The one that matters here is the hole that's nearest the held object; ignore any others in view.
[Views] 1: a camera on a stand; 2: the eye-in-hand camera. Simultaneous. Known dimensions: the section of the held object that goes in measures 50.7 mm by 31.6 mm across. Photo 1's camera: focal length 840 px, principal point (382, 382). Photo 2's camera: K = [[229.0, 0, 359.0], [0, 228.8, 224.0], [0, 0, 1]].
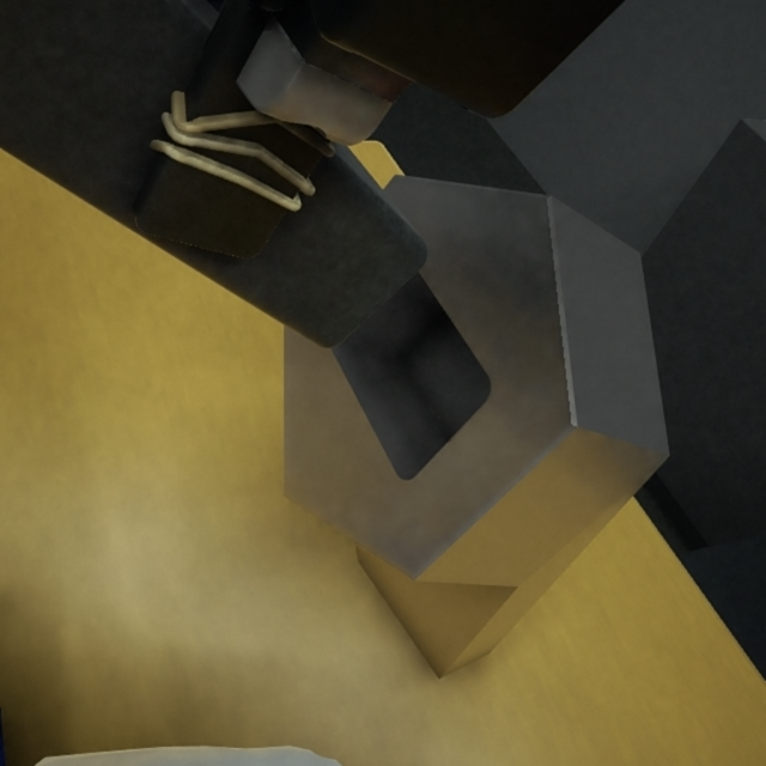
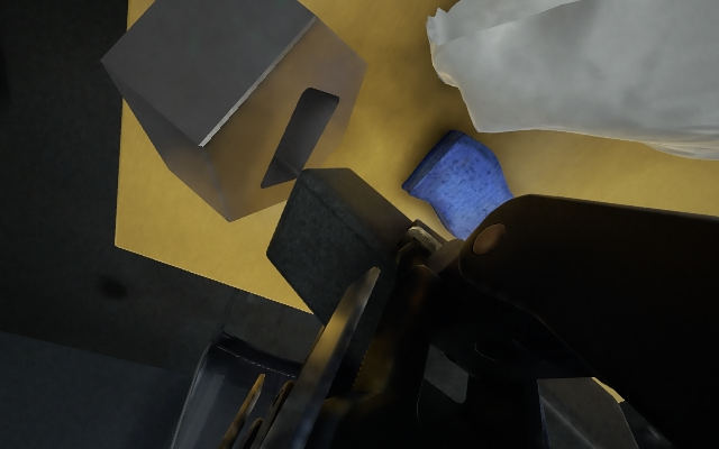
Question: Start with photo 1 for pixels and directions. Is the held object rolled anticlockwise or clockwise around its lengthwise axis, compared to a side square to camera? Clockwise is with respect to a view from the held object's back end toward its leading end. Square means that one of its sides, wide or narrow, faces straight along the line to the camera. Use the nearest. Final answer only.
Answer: Clockwise
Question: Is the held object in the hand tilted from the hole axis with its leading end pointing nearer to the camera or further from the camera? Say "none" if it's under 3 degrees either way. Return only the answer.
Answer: Further
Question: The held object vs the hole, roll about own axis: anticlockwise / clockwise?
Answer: Anticlockwise
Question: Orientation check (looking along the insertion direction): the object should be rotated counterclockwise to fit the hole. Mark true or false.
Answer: False
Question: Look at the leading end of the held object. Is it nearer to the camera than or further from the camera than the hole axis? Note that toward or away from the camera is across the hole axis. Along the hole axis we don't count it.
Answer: Further
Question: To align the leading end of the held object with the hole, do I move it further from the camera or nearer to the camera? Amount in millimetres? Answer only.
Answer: Nearer, 10.4 mm
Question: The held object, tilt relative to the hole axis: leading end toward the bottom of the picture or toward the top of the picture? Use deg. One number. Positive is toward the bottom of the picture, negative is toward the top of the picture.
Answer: +10
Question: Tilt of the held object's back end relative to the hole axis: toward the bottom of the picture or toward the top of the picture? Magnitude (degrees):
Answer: Up, 10 degrees
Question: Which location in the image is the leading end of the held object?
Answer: (335, 240)
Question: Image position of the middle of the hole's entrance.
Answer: (402, 360)
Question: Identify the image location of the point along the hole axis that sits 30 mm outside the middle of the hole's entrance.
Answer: (307, 330)
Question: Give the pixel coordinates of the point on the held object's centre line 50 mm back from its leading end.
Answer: (184, 114)
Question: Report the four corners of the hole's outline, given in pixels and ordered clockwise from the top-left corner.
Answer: (400, 244), (498, 391), (403, 487), (324, 336)
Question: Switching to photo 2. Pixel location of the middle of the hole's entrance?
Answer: (300, 143)
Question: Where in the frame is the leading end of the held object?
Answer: (304, 209)
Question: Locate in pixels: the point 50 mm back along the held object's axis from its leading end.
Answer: (381, 288)
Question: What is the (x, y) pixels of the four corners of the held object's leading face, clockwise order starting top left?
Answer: (298, 165), (346, 165), (308, 237), (262, 252)
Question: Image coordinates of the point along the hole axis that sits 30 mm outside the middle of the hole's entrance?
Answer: (347, 182)
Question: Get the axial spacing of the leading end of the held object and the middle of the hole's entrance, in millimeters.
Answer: 23.3 mm
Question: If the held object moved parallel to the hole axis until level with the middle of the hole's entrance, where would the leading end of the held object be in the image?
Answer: (267, 177)
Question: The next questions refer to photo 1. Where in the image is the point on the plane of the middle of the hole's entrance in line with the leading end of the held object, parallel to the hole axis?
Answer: (404, 270)
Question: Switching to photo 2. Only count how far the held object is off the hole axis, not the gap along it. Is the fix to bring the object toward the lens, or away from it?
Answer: Away from the lens, 3.0 mm.
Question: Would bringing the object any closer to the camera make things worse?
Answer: Yes
